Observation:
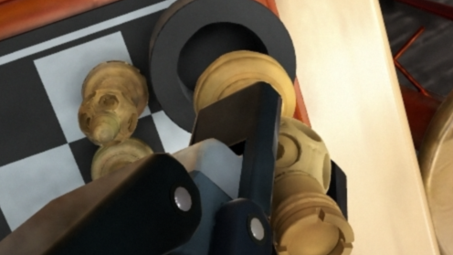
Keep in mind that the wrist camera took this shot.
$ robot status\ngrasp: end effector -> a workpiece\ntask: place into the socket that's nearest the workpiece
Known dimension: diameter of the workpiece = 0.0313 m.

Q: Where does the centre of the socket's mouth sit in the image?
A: (224, 69)
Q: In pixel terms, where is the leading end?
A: (241, 95)
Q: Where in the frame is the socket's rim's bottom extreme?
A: (224, 115)
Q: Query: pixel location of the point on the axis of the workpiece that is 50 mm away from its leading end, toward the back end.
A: (283, 177)
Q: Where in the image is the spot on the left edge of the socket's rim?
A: (176, 70)
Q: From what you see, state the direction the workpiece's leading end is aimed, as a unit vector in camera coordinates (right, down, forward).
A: [-0.17, -0.41, 0.90]
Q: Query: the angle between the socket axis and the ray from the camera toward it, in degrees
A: 12°
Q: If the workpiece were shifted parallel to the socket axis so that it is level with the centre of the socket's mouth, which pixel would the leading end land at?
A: (227, 75)
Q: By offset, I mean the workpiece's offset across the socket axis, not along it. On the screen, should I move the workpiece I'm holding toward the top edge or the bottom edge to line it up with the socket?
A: top
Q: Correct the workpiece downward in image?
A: No
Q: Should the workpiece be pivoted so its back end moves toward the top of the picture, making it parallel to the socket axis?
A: Yes
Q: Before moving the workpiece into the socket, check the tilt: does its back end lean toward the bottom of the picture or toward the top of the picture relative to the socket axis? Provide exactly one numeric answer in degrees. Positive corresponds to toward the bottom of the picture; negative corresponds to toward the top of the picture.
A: 10
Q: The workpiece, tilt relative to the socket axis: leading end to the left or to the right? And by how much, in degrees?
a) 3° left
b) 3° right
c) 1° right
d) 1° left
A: a
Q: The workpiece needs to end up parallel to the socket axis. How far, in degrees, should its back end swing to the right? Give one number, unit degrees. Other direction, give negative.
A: -3
